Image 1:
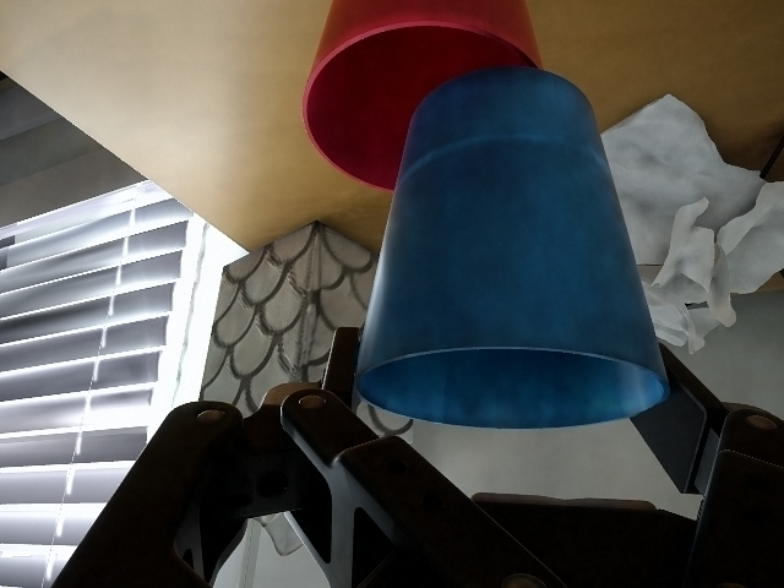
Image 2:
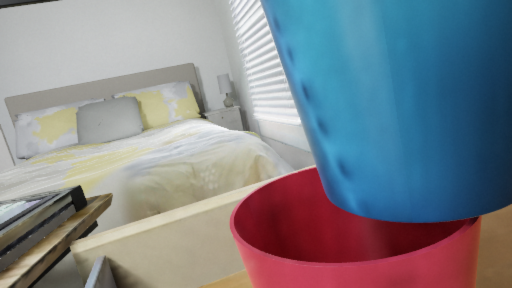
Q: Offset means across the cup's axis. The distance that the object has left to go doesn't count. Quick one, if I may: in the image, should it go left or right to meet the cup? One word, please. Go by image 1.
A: left

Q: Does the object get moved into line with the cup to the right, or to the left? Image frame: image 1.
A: left

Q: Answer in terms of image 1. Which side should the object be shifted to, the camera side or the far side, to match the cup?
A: The camera side, 3 mm.

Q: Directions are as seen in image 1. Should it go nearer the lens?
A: Yes
